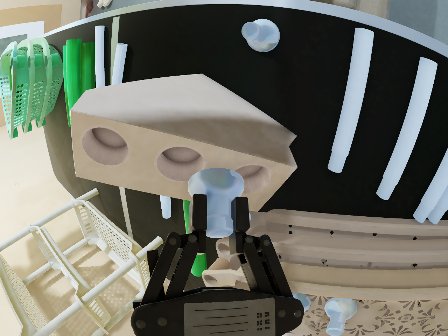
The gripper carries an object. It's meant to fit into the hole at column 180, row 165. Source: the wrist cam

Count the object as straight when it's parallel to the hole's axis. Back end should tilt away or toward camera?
toward

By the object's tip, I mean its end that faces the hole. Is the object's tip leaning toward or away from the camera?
It's leaning toward the camera.

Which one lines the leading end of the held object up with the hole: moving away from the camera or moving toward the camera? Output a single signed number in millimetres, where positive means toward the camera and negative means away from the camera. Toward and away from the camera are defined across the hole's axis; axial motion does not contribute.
-9

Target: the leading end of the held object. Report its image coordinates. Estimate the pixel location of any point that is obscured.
(215, 184)

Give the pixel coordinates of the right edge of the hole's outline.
(205, 164)

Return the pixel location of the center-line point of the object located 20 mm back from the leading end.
(217, 213)

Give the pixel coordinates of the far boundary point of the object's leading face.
(214, 197)

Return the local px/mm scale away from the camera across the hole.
1.0

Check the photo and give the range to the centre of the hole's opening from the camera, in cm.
16.6 cm

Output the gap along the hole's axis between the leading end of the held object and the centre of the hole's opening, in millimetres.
26 mm

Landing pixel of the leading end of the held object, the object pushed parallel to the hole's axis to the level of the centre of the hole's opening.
(213, 156)
